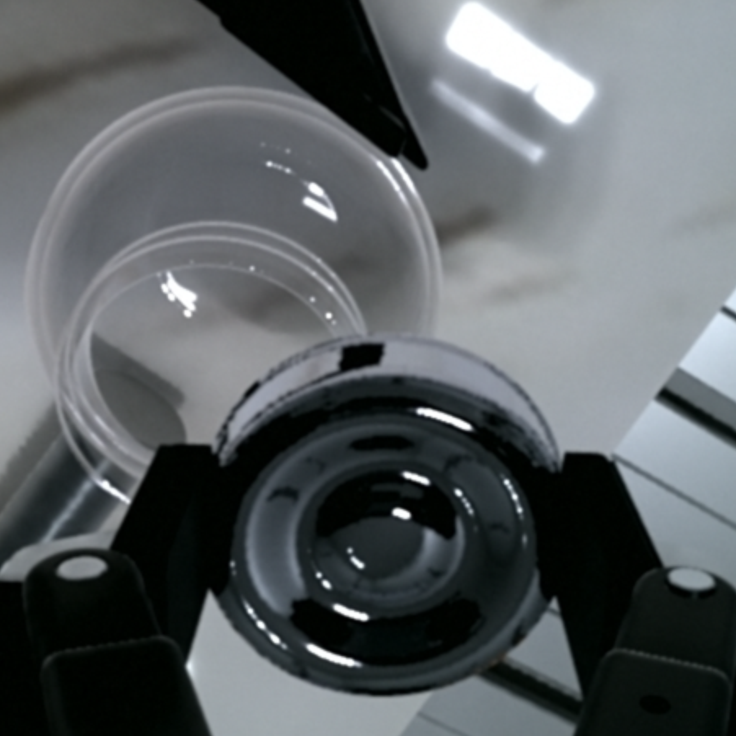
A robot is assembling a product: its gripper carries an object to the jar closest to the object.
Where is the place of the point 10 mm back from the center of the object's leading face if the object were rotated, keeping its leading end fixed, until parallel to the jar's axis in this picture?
(387, 533)
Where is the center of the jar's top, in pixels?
(212, 400)
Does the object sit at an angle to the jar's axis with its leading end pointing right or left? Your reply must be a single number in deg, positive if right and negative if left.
1
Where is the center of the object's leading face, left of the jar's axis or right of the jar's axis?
Right
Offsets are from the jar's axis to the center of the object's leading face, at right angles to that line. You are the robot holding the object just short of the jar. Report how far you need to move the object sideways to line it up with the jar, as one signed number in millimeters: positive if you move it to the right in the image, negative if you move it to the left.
-27 mm
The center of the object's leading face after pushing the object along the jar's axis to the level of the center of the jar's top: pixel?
(383, 455)
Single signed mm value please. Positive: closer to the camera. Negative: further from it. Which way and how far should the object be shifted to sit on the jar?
7
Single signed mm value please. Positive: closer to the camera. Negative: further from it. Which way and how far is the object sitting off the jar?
-7
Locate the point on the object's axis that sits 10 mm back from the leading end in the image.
(386, 532)
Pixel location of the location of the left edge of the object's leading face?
(204, 481)
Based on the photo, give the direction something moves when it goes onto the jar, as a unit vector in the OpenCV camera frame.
[-0.07, -0.38, 0.92]
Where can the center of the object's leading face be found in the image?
(385, 498)
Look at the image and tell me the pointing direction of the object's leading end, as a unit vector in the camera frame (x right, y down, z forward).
[-0.05, -0.36, 0.93]
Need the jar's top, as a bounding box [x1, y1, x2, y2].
[53, 255, 365, 533]
